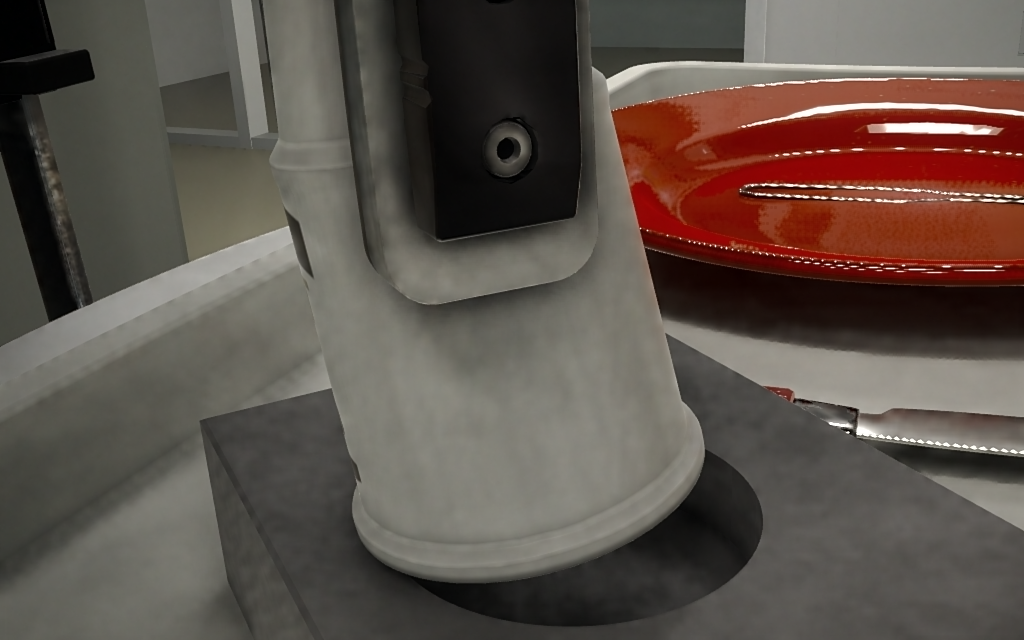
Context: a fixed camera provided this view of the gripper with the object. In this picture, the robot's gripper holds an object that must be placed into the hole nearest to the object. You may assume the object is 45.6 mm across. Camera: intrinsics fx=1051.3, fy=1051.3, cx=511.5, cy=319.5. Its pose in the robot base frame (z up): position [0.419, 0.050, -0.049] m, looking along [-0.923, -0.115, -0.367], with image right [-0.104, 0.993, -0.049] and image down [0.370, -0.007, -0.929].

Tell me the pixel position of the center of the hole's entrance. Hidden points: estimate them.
[572, 507]
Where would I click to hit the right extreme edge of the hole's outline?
[759, 501]
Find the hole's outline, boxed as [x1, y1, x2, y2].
[387, 422, 762, 626]
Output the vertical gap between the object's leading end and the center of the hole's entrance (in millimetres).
4.4 mm
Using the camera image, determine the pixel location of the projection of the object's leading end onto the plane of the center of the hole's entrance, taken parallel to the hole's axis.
[529, 505]
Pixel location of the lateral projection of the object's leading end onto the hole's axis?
[571, 477]
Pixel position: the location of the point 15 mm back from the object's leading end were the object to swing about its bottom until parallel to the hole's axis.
[523, 370]
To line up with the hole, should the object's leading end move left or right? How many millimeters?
Right, 5.5 mm
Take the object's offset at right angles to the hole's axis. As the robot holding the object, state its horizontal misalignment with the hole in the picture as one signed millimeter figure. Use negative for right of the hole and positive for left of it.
+5.5 mm
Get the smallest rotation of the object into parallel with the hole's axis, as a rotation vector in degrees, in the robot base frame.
[-10, -1, 0]
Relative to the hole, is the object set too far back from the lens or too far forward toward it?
Too far back from the lens, 0.8 mm.
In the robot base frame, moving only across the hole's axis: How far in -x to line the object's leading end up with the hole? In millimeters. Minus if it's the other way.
-0.3
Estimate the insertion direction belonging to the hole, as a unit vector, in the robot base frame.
[0.00, 0.00, -1.00]
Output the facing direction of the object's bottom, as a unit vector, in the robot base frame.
[-0.01, 0.18, -0.98]
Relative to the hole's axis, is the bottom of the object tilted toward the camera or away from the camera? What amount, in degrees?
Toward, 0.4°
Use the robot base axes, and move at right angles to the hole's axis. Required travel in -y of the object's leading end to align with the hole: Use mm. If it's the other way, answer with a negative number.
-5.5
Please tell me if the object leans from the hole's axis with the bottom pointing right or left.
Right
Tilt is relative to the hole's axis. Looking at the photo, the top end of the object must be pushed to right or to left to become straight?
right
